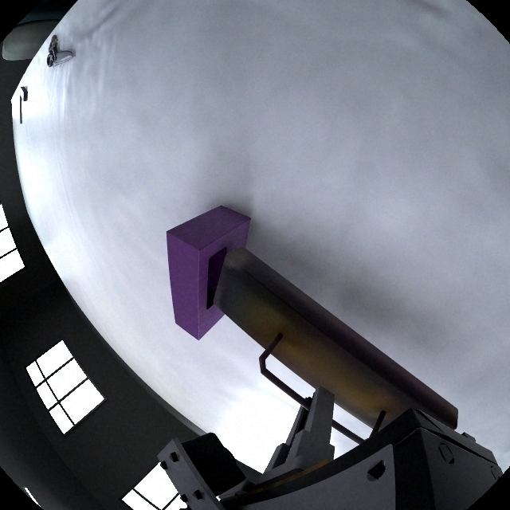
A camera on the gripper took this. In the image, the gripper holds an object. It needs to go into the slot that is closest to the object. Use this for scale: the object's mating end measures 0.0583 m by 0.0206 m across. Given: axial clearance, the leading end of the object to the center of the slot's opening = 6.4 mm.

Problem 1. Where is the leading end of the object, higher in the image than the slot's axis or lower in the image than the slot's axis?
Higher
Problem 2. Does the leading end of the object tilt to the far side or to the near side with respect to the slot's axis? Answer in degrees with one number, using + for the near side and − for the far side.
0
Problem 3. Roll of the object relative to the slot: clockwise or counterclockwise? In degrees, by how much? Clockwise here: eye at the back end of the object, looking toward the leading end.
3° clockwise
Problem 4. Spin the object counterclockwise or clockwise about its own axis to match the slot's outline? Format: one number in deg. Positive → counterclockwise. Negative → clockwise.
3
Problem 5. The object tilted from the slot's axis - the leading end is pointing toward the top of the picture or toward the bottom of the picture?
Up
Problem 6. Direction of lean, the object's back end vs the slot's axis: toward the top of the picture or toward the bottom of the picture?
Down
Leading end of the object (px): (225, 275)
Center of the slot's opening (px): (216, 280)
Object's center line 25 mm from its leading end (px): (248, 294)
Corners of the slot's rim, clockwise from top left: (208, 258), (227, 245), (221, 296), (206, 310)
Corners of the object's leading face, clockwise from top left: (225, 253), (242, 245), (226, 292), (211, 302)
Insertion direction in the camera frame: [-0.84, -0.42, 0.33]
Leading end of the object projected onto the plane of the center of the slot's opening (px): (219, 272)
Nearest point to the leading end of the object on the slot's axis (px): (221, 283)
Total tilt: 10°
